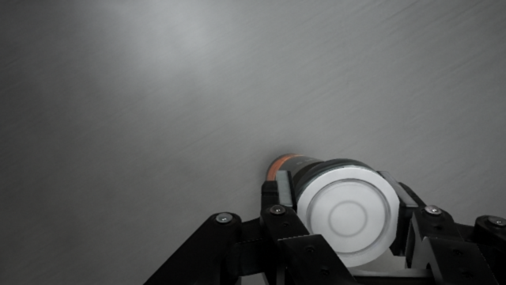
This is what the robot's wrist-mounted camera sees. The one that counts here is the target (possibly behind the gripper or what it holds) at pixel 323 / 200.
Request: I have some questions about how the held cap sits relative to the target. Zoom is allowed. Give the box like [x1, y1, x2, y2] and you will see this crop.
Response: [230, 80, 430, 280]
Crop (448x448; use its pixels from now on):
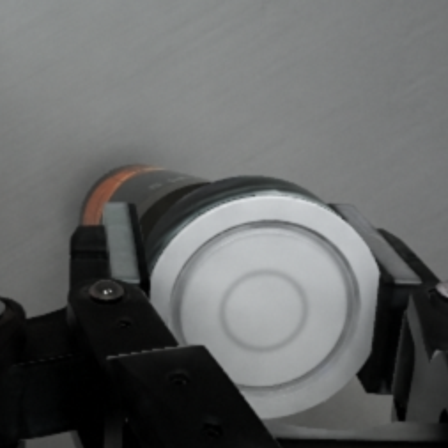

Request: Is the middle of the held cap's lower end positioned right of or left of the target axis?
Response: left

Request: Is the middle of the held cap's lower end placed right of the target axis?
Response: no

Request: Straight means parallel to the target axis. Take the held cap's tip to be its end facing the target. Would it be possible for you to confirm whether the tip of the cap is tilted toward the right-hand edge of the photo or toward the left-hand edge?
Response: It is tilted toward the right-hand edge.

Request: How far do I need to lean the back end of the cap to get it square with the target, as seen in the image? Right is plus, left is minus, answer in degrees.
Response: 5°

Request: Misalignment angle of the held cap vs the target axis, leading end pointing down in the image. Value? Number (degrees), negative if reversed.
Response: -11

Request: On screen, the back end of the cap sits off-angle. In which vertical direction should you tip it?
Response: Up

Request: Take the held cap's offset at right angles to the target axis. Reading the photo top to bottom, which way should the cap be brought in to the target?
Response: Toward the bottom

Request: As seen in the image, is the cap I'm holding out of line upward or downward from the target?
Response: upward

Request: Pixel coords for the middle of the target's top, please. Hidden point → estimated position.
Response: [209, 269]

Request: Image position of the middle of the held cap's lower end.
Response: [245, 281]

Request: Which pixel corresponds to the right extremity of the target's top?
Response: [294, 268]

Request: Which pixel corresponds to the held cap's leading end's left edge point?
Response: [135, 280]

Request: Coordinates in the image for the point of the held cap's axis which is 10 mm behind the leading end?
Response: [259, 304]

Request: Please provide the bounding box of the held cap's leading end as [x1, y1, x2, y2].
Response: [136, 176, 355, 381]

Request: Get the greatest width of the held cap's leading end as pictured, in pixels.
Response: 222 px

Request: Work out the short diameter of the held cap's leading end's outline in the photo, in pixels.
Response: 203 px

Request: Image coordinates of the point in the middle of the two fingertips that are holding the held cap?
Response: [220, 241]

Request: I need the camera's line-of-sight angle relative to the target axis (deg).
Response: 19°

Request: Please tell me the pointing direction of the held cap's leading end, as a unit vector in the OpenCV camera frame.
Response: [0.00, -0.22, 0.98]

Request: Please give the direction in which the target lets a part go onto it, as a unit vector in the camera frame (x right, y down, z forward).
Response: [-0.08, -0.02, 1.00]

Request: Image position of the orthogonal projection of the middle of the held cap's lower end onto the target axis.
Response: [265, 306]

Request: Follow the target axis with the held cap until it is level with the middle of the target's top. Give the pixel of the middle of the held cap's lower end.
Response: [193, 249]

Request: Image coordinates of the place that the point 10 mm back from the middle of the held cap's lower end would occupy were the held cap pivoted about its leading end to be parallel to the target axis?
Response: [264, 293]
